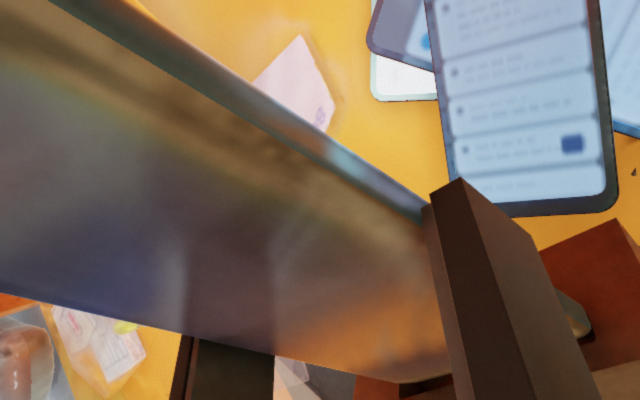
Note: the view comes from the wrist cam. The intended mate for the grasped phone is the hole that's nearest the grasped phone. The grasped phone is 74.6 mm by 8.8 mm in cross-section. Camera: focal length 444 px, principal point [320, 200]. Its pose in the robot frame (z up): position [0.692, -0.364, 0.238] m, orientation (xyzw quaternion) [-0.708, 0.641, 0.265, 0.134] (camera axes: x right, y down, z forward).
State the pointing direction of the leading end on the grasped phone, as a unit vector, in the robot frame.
[-0.47, -0.34, -0.82]
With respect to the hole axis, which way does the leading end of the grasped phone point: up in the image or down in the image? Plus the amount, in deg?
11 degrees up
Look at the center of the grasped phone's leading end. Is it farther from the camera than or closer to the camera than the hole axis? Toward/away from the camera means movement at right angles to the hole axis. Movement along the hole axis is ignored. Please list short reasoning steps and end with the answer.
Leading end at [487, 351], hole at [482, 357]
Gap along the axis ≈ 5.2 mm
Pushed straight in, it lands at [496, 359]
Its miss has a component of 11.1 px closer to the camera
Scale that way ≈ 2.2 px/mm
Offset = 11.1 / 2.2 = 5.0 mm
Answer: closer
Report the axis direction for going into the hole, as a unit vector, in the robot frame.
[-0.66, -0.51, -0.55]
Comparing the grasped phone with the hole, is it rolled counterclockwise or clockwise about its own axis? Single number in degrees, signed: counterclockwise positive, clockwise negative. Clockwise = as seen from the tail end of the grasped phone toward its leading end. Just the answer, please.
-1
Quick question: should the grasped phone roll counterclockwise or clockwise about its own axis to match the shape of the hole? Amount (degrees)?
1 degree counterclockwise
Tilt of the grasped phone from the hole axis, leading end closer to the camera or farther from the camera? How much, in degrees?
18 degrees farther
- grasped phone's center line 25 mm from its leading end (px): [450, 337]
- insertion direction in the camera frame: [0.70, 0.64, 0.32]
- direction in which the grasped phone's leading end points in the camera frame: [0.71, 0.38, 0.59]
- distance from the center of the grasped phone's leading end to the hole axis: 5.8 mm
